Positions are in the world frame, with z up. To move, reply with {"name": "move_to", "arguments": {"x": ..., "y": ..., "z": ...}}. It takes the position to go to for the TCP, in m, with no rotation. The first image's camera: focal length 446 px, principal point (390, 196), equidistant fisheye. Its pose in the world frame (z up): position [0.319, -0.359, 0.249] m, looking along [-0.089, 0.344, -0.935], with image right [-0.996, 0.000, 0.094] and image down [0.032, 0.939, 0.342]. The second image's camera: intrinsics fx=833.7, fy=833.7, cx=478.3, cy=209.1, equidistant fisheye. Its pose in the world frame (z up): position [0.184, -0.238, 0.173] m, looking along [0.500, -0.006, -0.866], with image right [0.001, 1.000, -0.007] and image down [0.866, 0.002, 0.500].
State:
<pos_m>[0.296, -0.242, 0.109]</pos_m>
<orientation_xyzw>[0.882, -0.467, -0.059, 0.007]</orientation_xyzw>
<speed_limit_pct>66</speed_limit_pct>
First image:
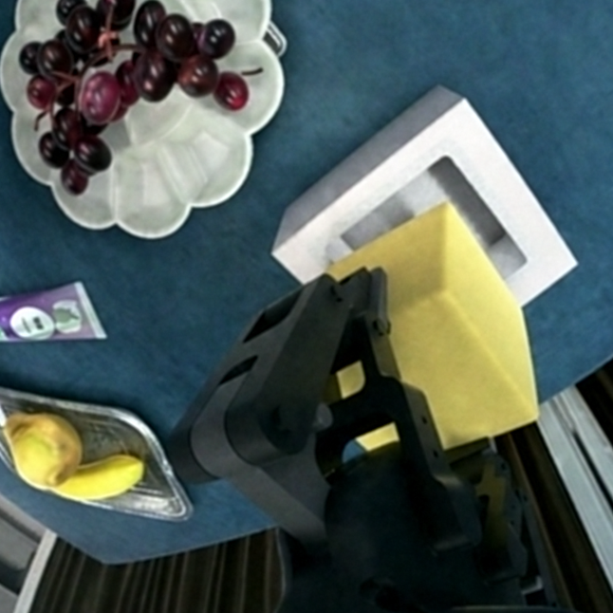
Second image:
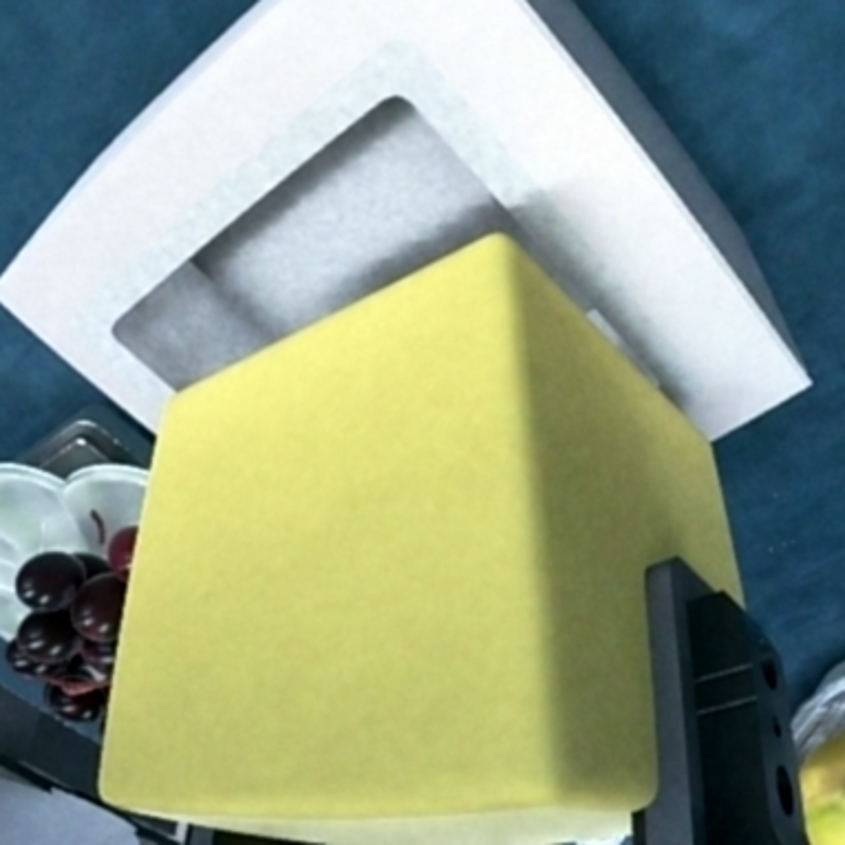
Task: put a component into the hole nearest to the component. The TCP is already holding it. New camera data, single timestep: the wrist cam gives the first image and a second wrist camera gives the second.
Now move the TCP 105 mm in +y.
{"name": "move_to", "arguments": {"x": 0.296, "y": -0.137, "z": 0.109}}
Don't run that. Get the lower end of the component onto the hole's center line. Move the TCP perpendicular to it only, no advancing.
{"name": "move_to", "arguments": {"x": 0.292, "y": -0.255, "z": 0.109}}
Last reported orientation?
[0.882, -0.467, -0.059, 0.007]
